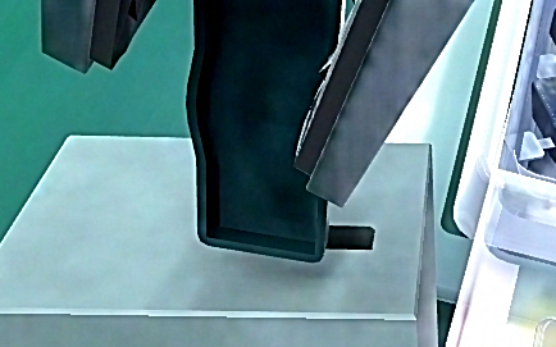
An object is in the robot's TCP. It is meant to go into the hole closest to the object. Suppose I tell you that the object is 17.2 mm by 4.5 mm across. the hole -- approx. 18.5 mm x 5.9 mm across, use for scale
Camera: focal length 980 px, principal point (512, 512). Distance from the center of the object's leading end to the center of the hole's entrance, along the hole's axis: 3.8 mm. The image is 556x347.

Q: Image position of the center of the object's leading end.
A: (264, 246)
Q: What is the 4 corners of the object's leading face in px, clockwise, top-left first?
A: (205, 228), (327, 248), (323, 264), (197, 244)
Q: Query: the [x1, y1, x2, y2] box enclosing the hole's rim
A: [229, 223, 375, 249]
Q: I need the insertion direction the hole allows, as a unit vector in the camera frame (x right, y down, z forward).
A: [-0.03, 0.69, 0.73]
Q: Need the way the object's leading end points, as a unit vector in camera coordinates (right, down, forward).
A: [-0.19, 0.75, 0.63]
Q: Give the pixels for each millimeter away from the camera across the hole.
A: 4.0
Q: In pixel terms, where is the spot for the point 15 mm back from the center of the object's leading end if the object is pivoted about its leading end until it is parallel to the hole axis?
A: (243, 129)
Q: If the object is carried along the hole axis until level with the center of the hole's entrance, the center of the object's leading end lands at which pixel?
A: (268, 272)
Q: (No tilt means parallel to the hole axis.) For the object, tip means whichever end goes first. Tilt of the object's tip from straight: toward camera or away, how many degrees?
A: Toward, 4°
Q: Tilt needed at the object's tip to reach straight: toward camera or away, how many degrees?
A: Away, 4°
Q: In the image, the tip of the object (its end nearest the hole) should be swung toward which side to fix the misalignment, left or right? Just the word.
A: right
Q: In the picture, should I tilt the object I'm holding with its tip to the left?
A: No
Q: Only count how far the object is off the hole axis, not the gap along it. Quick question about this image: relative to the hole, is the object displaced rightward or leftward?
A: It's displaced leftward.
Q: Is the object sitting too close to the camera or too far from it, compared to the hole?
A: Too close
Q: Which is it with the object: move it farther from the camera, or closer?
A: Move it farther from the camera, 7.7 mm.
